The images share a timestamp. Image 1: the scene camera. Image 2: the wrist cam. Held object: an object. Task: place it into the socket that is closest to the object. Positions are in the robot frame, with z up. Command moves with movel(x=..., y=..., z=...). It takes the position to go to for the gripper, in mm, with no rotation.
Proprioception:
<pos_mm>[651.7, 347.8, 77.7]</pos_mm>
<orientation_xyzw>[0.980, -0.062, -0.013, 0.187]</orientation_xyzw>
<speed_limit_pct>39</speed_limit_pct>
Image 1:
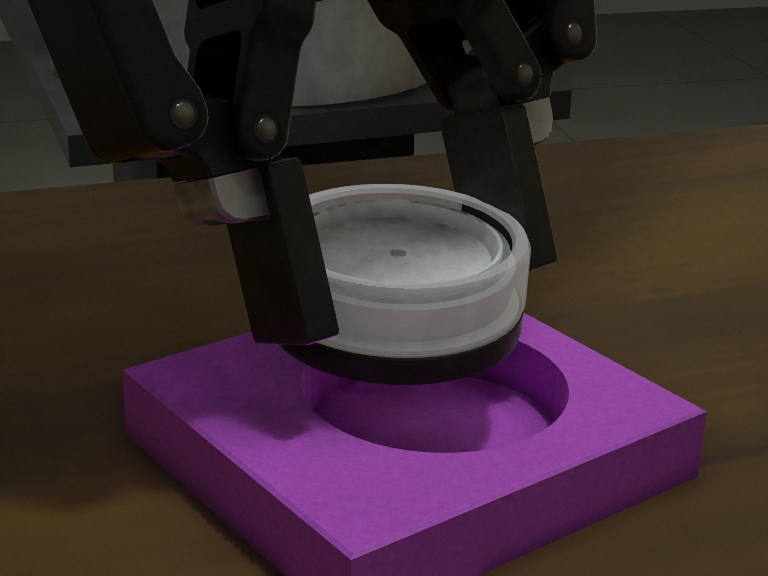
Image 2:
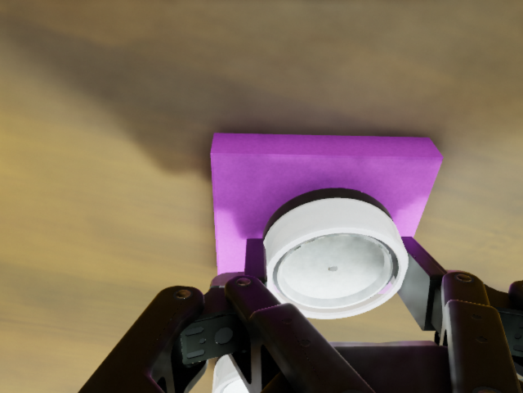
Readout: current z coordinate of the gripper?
77.7

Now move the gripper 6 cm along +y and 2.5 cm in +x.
movel(x=676.7, y=407.8, z=77.7)

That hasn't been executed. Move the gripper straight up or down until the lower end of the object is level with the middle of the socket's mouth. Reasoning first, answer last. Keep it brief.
Now at [651.7, 347.8, 77.7]
Move by [0.0, 0.0, -11.5]
x: 651.7 + 0.0 = 651.7
y: 347.8 + 0.0 = 347.8
z: 77.7 - 11.5 = 66.2
Answer: movel(x=651.7, y=347.8, z=66.2)
